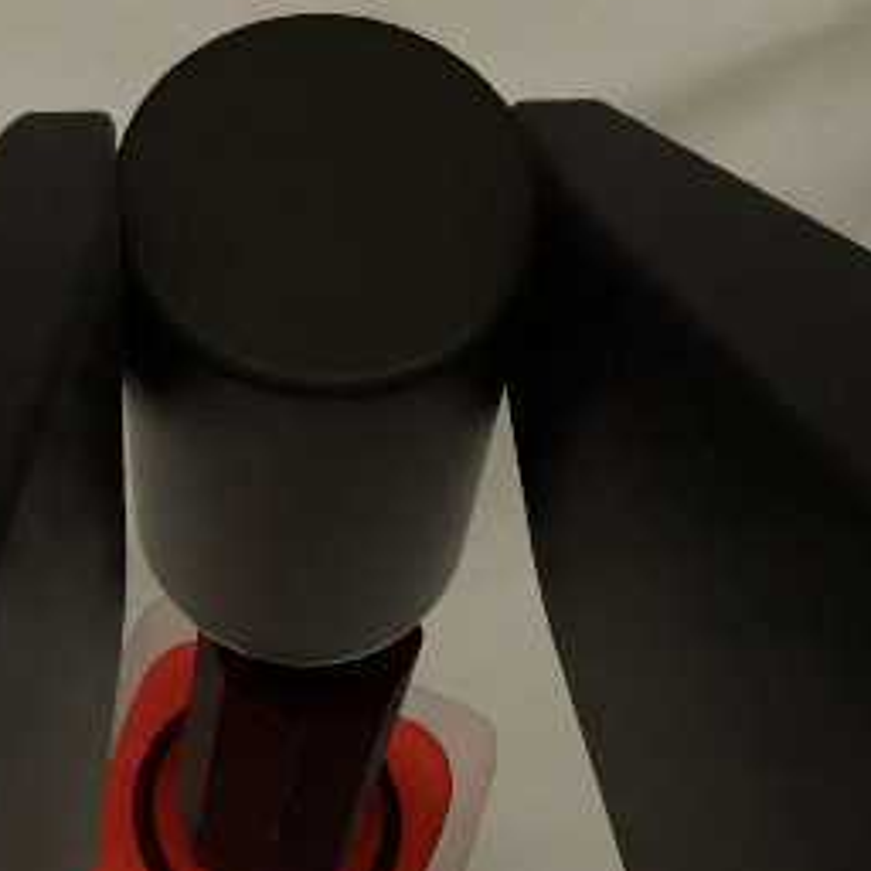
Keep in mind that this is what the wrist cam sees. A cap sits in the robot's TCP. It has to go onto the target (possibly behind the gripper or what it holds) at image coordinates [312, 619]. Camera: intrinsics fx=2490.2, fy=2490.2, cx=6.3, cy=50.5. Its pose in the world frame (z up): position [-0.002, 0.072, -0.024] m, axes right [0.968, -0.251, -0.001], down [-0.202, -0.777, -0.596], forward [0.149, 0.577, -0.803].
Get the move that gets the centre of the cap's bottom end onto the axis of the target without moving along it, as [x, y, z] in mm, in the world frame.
[3.2, 1.6, 0.0]
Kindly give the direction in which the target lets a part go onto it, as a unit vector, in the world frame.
[0.00, 0.00, -1.00]
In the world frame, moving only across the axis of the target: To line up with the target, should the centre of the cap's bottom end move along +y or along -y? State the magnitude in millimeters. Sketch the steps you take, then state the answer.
Move right ≈ 2.0 mm, along [0.87, -0.50, 0.00]
Move farther from the camera ≈ 3.0 mm, along [0.50, 0.87, 0.00]
y: 2.0 × -0.5 + 3.0 × 0.87 = 1.6 mm
Answer: 1.6 mm +y
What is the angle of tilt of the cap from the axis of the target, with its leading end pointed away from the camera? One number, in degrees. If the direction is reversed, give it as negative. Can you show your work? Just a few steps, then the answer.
If it were straight, the cap would be seen about 27° from end-on
It's seen about 20° from end-on
Its back end leans 27 - 20 = 7° closer to the camera, so its leading end points farther from the camera
Answer: 7
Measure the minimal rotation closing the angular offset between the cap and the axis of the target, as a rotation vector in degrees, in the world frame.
[-5, 5, 0]
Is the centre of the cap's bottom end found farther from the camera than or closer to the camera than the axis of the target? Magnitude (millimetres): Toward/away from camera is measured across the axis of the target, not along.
3.0 mm closer
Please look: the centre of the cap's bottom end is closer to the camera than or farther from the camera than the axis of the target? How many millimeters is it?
3.0 mm closer
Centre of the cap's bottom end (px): (299, 503)
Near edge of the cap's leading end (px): (264, 662)
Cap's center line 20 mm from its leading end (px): (312, 343)
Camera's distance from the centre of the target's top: 14.9 cm
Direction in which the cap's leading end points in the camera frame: [0.07, 0.51, 0.86]
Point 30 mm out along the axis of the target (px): (373, 362)
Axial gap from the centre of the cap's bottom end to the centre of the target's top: 19.7 mm
